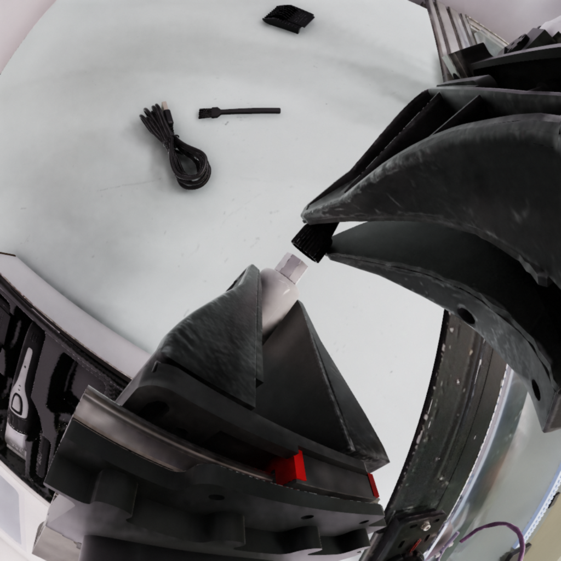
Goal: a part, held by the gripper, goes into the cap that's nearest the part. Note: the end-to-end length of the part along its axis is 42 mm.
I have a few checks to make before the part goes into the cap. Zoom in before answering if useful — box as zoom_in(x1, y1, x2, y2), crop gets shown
zoom_in(240, 210, 350, 320)
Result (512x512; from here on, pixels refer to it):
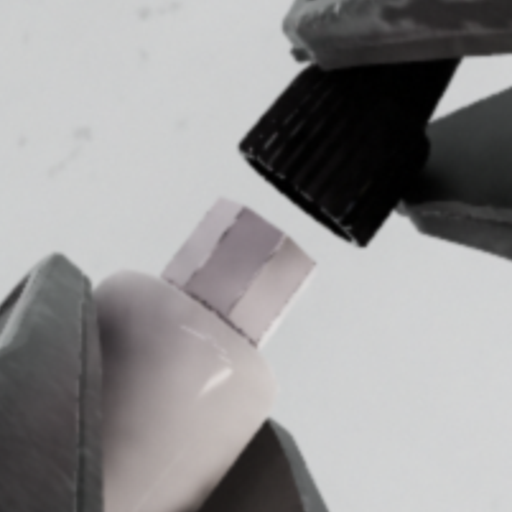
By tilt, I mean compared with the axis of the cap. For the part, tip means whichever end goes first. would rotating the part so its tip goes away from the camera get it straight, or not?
no
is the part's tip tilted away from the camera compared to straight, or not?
yes
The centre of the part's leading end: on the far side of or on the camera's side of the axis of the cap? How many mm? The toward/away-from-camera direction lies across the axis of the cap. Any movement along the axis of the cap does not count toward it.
Unclear from this view: probably between 10 mm to the camera's side and 1 mm to the far side. A closer look or another angle would help.
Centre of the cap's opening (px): [299, 199]
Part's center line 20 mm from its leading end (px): [141, 405]
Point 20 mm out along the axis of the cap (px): [170, 359]
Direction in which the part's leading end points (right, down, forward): [0.60, -0.80, 0.09]
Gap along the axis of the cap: 5 mm
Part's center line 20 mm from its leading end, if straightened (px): [136, 400]
